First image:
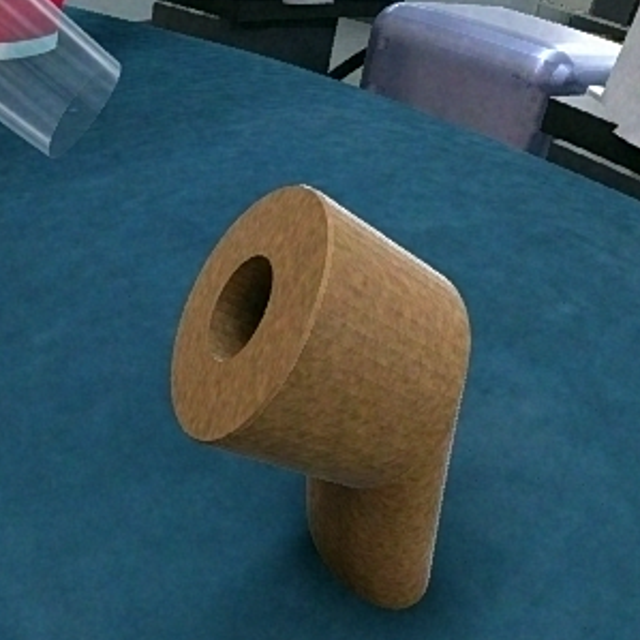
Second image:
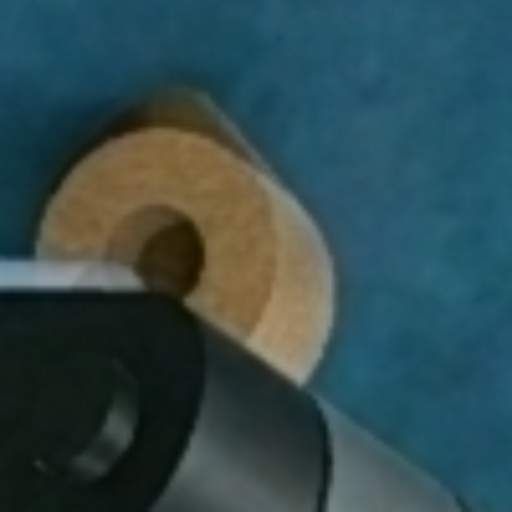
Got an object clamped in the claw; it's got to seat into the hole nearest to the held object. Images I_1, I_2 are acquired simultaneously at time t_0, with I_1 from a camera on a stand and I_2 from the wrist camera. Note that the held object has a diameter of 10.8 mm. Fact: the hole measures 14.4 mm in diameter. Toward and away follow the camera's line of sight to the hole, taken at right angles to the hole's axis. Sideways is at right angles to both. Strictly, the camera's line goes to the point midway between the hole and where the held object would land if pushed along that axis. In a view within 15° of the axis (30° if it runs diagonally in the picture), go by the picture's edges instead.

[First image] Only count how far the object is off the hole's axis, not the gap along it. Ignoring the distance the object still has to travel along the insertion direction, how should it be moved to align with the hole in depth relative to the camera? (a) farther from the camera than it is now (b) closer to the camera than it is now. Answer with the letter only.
a

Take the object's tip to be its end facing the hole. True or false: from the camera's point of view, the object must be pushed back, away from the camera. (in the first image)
True

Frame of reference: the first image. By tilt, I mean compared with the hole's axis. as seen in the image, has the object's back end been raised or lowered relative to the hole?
it's been raised.

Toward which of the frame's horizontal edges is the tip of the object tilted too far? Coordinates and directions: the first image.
Toward the bottom edge

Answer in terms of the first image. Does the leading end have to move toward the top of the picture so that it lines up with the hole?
No

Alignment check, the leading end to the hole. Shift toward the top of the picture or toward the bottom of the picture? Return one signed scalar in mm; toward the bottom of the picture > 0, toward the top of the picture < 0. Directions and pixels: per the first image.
10.5

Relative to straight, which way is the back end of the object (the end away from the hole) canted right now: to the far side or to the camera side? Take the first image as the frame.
Camera side
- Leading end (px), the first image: [83, 109]
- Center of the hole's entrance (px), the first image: [238, 307]
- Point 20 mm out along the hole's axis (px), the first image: [108, 242]
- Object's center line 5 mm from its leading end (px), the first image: [47, 80]
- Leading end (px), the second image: [107, 308]
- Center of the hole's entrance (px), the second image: [154, 257]
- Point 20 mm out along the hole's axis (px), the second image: [104, 225]
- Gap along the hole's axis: 31.8 mm
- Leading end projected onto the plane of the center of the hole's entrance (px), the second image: [187, 354]
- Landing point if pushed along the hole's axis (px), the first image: [307, 245]

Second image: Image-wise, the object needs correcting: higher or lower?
Higher

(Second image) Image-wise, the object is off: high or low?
Low
